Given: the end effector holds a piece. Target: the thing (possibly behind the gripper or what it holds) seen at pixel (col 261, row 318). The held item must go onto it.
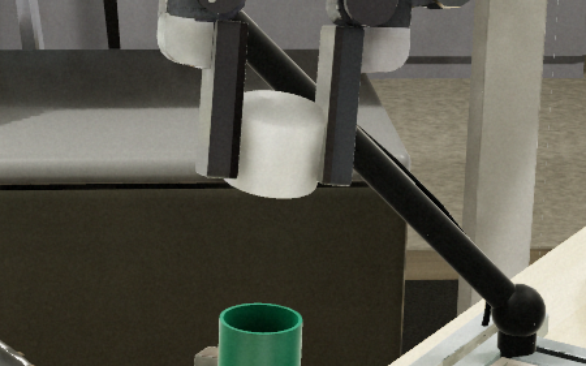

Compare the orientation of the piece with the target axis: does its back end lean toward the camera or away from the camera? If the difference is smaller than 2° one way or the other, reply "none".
toward
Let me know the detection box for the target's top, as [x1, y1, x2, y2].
[219, 303, 302, 333]
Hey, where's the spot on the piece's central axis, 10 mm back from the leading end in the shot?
[274, 139]
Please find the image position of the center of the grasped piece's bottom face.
[268, 178]
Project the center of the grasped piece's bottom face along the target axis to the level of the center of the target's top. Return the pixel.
[264, 313]
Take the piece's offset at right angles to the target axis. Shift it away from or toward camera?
Toward
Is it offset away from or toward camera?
Away
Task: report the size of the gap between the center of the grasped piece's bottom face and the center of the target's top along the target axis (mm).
34.8
